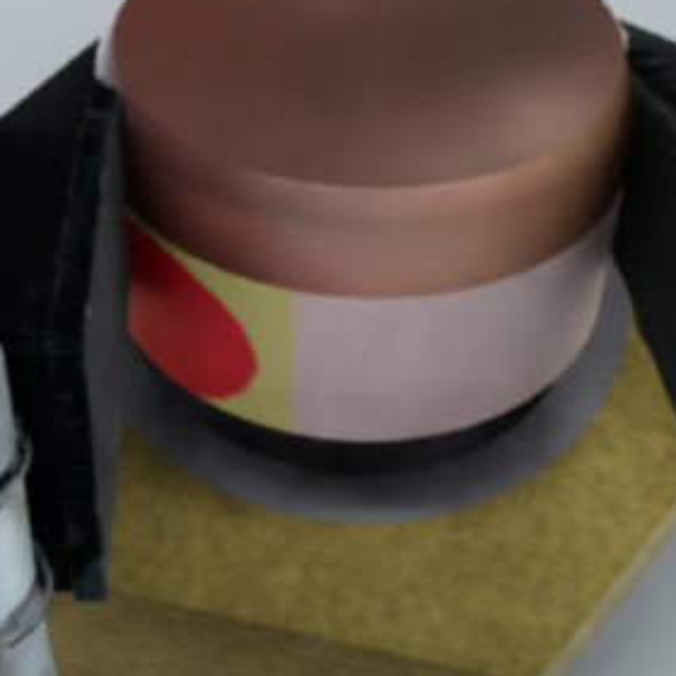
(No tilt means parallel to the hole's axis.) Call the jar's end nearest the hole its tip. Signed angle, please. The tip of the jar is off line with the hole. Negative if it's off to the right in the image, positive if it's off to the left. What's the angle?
-3°

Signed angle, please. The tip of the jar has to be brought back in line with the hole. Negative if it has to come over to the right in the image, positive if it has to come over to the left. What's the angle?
3°

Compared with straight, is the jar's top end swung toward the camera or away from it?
The top end is swung away from the camera.

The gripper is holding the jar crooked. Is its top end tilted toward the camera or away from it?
away

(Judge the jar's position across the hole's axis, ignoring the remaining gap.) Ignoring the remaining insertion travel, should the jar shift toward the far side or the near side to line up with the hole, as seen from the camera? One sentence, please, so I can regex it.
It should shift toward the far side.

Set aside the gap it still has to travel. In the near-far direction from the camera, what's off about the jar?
It's too near the camera.
